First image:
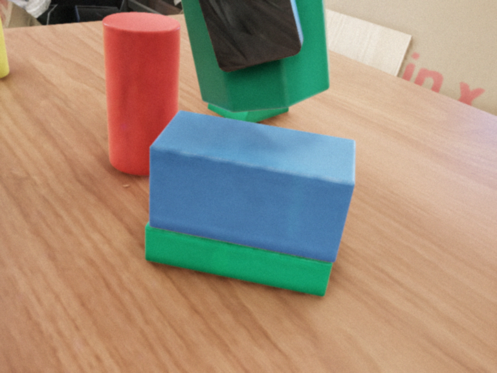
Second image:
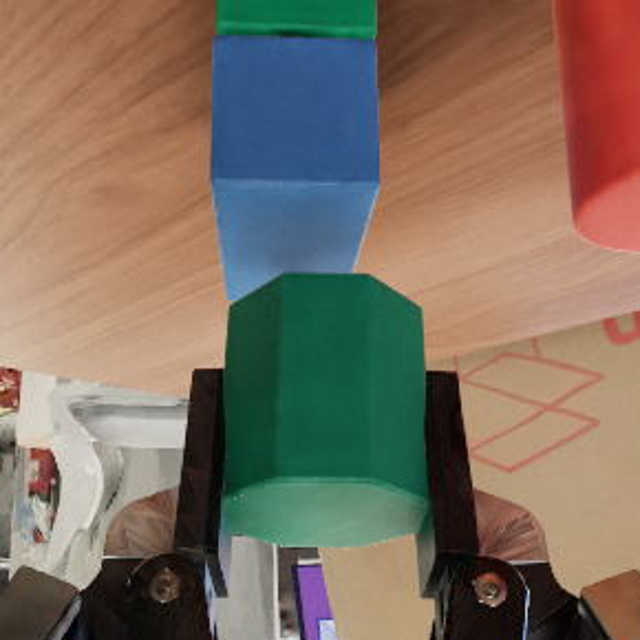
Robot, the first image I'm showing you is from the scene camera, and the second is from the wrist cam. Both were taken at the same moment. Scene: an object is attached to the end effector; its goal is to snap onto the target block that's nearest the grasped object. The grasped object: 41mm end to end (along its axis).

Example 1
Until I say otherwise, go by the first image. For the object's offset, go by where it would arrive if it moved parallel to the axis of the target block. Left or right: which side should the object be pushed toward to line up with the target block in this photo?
left
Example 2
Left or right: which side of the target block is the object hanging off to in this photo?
right
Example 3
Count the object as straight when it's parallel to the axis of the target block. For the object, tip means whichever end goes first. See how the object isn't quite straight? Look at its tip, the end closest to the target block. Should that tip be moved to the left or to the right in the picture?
Left
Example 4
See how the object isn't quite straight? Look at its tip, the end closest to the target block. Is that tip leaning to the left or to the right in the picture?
Right
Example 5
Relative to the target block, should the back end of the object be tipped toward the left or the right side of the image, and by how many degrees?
Toward the right side, 14 degrees
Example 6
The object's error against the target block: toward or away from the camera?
Away
